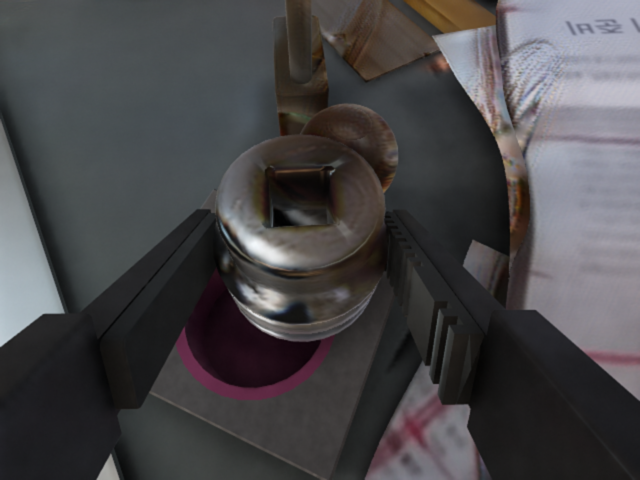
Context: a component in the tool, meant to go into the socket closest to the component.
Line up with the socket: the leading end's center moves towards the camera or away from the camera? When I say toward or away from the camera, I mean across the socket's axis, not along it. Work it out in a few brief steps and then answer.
Leading end at [302, 268], socket at [256, 311]
Gap along the axis ≈ 12.9 mm
Pushed straight in, it lands at [303, 283]
Its miss has a component of 14.9 px away from the camera
Scale that way ≈ 2.98 px/mm
Offset = 14.9 / 2.98 = 5.0 mm
Answer: towards
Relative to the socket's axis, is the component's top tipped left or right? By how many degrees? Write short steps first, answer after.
Leading end at [302, 268]
30 mm back along its center line: [301, 215]
If it were straight, that would be at [299, 217]
The difference has a component of 1.9 px right
At about 4.48 px/mm, that's 1.9 / 4.48 = 0.4 mm
Its top leans asin(0.4 / 30) = 1° that way, so its leading end points left
Answer: right, 1°
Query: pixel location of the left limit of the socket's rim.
[184, 331]
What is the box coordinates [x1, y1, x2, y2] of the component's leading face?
[229, 207, 374, 342]
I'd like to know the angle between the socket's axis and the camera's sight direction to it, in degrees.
18°
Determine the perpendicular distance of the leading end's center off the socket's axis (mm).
17.4 mm
